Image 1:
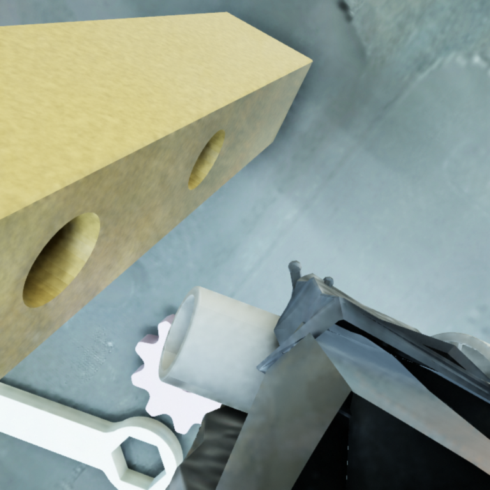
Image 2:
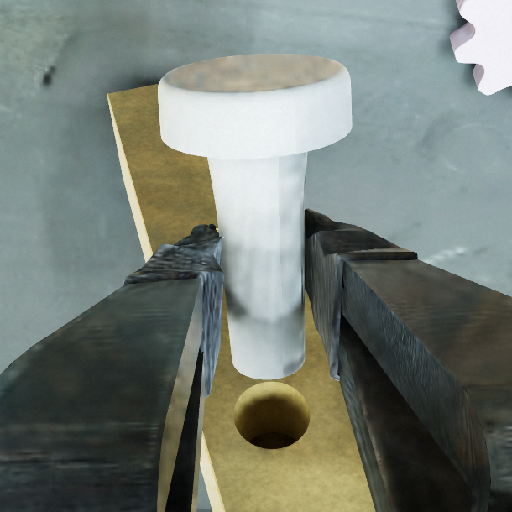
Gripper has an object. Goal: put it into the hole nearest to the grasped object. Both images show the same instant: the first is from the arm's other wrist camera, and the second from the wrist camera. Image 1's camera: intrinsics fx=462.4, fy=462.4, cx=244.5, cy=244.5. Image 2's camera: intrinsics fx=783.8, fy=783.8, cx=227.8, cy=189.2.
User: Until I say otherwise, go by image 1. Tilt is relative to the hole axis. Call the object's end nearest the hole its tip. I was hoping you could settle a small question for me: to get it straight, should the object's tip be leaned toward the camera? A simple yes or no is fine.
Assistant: No
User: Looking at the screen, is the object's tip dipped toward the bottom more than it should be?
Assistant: Yes
